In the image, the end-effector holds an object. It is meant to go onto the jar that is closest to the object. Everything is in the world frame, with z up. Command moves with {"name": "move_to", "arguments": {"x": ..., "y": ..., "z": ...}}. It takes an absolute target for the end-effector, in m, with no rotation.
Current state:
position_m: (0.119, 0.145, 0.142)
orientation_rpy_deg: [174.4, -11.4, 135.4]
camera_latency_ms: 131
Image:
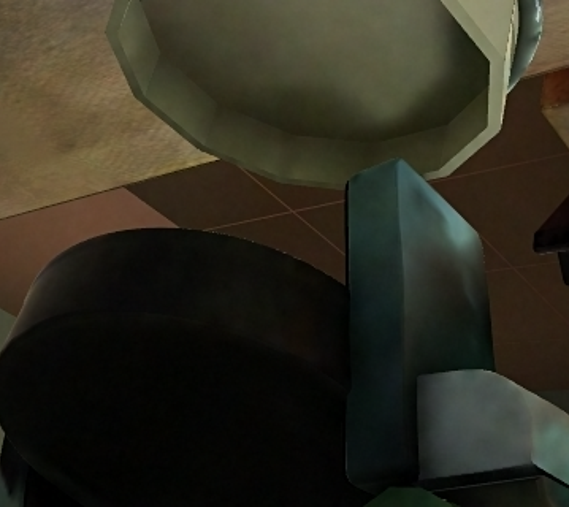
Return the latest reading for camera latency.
131 ms
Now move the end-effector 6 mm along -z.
{"name": "move_to", "arguments": {"x": 0.119, "y": 0.145, "z": 0.136}}
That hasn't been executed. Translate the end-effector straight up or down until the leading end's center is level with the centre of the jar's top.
{"name": "move_to", "arguments": {"x": 0.119, "y": 0.145, "z": 0.117}}
